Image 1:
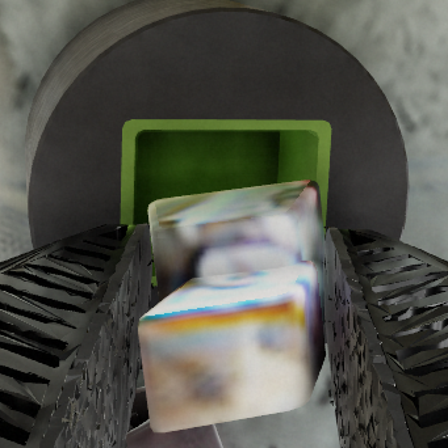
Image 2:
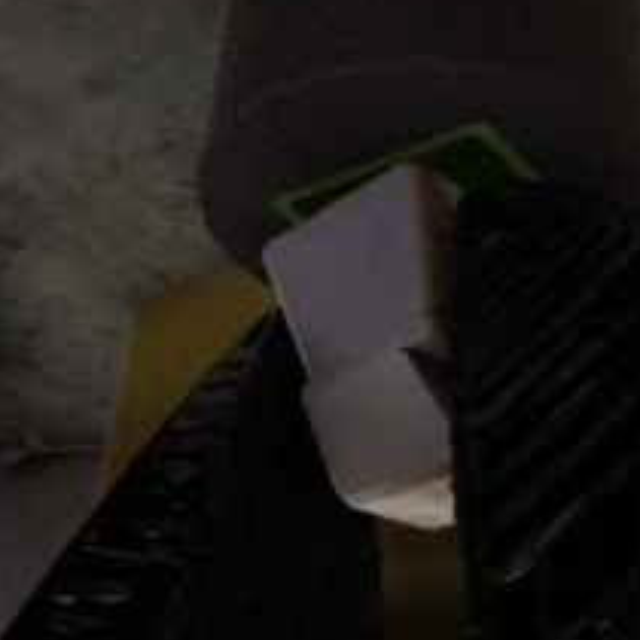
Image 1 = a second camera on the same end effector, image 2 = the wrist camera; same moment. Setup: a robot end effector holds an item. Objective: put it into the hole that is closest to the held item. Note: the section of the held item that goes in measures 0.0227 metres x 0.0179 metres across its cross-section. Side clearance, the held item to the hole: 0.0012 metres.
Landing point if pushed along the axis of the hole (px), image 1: (231, 243)
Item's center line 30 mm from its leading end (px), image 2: (416, 497)
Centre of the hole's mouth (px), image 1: (225, 203)
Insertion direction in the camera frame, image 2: [0.03, -0.81, 0.59]
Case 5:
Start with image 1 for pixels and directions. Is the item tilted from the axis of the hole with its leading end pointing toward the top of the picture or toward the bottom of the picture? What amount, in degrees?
Down, 5°
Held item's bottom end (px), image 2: (390, 229)
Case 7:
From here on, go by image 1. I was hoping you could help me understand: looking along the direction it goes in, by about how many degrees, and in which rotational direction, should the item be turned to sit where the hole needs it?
8° clockwise
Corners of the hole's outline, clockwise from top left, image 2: (285, 203), (475, 132), (568, 223), (388, 281)
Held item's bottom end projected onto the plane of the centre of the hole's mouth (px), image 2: (391, 192)
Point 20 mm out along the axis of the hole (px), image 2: (424, 374)
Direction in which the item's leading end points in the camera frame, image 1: [-0.09, -0.11, 0.99]
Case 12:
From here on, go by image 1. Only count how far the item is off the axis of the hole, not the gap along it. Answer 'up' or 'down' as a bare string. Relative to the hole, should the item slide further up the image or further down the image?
up
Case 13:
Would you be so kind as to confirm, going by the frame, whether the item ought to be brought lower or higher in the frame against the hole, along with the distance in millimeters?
Higher, 5.8 mm
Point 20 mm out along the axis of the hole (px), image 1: (261, 246)
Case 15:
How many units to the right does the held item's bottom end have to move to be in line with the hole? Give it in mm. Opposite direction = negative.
-0.9
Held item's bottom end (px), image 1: (239, 254)
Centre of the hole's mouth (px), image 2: (428, 213)
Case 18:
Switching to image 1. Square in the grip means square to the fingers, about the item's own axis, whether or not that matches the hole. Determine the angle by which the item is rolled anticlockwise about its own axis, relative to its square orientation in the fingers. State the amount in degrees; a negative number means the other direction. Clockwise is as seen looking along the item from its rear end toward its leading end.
7
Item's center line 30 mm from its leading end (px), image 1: (278, 321)
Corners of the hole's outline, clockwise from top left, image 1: (135, 129), (319, 130), (310, 272), (131, 276)
